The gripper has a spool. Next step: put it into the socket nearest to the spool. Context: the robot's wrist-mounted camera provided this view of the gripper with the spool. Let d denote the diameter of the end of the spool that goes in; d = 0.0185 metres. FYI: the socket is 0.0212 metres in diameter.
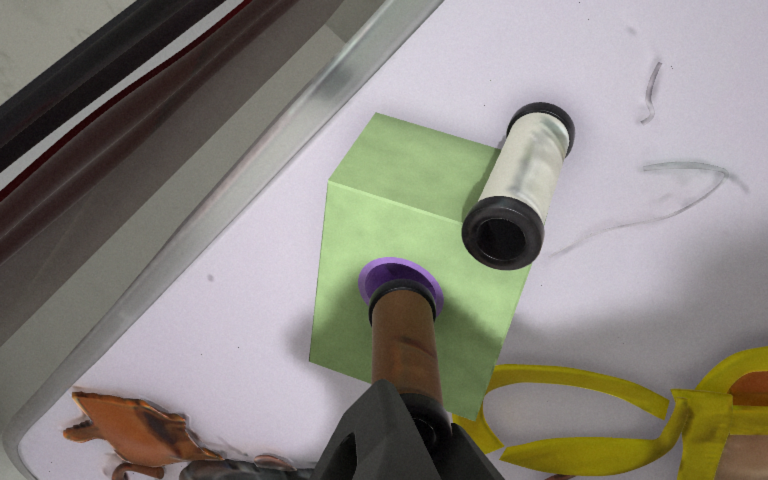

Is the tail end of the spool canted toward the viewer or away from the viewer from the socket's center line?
Toward

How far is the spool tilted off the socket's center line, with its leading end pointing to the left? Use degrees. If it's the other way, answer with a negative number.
14
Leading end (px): (401, 307)
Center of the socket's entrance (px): (400, 292)
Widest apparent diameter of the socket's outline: 75 px
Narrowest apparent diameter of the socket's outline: 53 px
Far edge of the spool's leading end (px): (391, 334)
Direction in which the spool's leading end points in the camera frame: [-0.01, -0.42, 0.91]
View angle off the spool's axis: 30°
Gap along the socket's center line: 5.3 mm
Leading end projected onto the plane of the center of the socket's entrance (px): (407, 294)
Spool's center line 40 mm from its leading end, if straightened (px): (351, 417)
